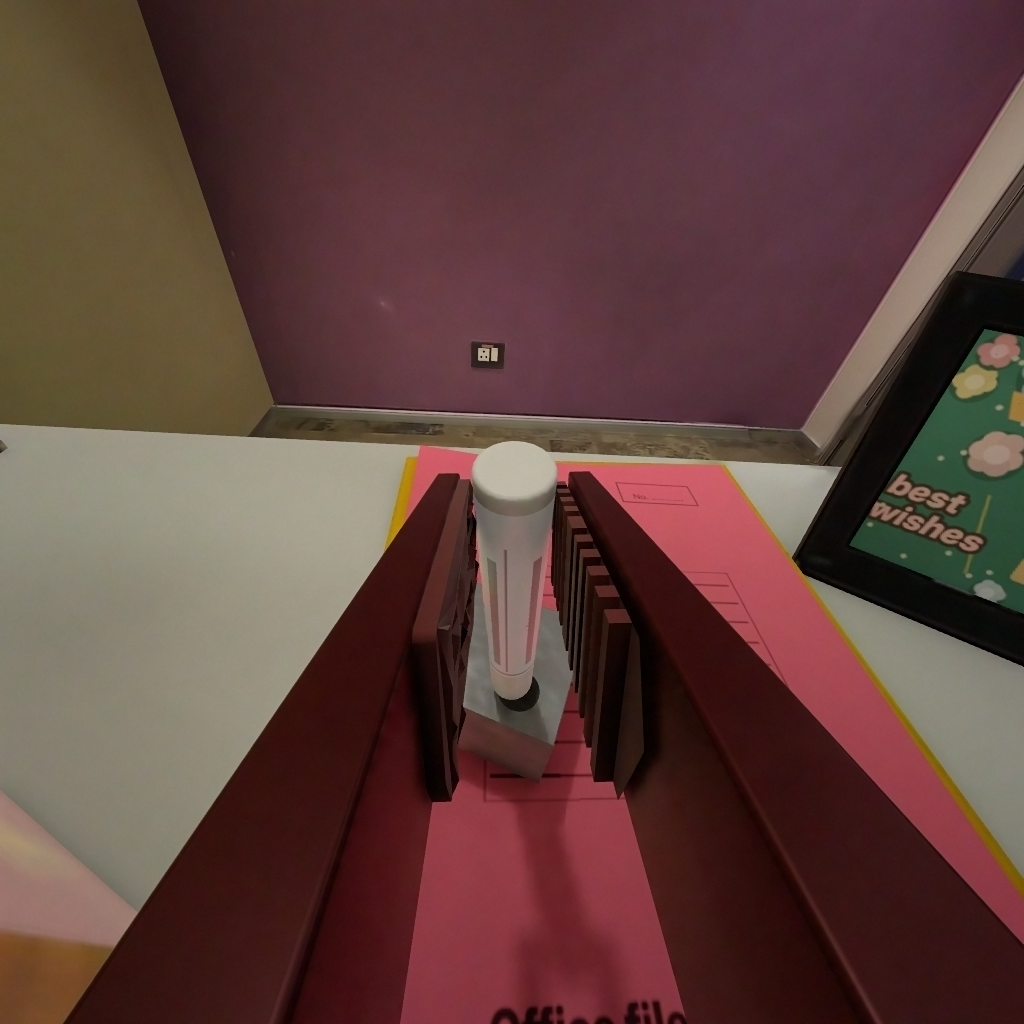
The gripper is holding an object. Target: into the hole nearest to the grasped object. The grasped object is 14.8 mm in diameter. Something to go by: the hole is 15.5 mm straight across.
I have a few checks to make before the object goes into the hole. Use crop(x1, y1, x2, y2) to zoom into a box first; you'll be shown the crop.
crop(420, 550, 610, 740)
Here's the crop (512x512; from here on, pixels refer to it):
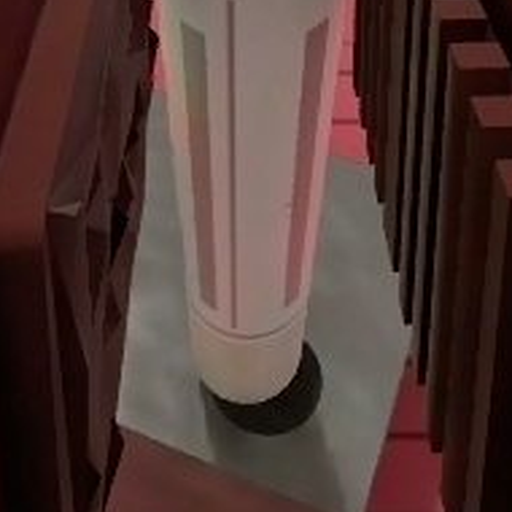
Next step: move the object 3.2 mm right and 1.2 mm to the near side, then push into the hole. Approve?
Not yet. Swing the object's tail end 3 degrees right and 8 degrees to the far side, pivoting on its bottom. Then make that move, and push it straight in.
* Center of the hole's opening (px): (265, 377)
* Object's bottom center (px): (246, 348)
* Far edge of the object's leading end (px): (256, 295)
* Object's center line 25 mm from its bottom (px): (247, 277)
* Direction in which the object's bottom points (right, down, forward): [-0.01, 0.64, 0.77]
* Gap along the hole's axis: 4.5 mm
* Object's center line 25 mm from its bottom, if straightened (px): (263, 250)
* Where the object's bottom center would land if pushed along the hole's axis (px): (244, 363)
